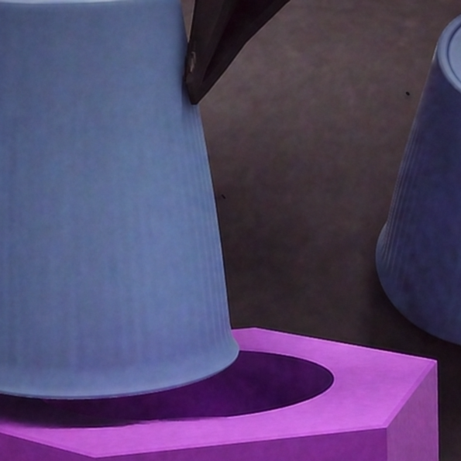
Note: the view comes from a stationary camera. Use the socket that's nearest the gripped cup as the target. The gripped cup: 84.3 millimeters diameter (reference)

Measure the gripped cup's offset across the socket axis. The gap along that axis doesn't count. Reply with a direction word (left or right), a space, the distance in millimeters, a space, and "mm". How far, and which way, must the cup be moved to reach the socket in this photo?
right 26.2 mm
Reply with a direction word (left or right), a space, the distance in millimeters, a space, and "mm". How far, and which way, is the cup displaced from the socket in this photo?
left 26.2 mm
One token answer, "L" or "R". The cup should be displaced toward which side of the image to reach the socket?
R
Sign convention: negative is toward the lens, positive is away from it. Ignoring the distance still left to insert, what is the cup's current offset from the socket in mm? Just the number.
-6.7
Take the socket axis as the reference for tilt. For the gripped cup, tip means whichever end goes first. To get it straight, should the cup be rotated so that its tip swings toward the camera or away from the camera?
Toward the camera
